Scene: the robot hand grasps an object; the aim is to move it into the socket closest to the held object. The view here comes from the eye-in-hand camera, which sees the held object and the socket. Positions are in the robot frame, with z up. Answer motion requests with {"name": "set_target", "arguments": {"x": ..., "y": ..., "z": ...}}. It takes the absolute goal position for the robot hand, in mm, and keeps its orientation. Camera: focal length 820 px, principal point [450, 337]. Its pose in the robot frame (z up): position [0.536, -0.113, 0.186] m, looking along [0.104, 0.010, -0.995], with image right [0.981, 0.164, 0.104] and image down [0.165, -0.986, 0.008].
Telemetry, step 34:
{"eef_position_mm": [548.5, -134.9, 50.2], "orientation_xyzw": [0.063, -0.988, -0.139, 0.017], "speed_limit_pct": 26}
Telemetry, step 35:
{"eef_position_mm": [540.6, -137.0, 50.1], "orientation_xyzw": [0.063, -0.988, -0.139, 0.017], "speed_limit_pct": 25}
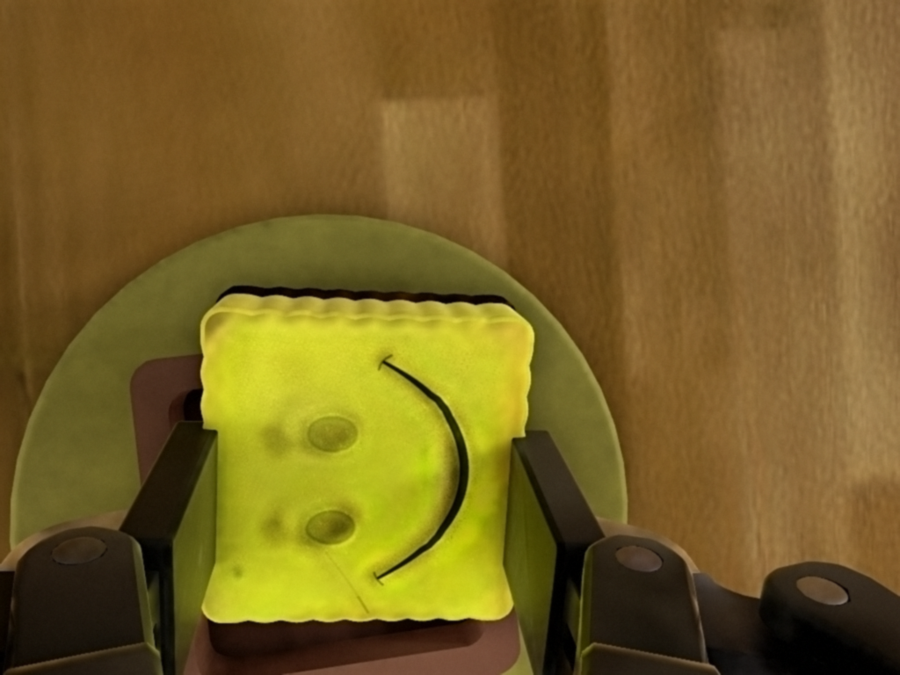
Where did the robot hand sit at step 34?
[548.5, -134.9, 50.2]
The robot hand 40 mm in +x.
{"name": "set_target", "arguments": {"x": 580.6, "y": -137.0, "z": 50.1}}
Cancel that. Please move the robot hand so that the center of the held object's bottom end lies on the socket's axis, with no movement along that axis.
{"name": "set_target", "arguments": {"x": 537.1, "y": -155.2, "z": 50.1}}
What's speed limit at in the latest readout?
25%
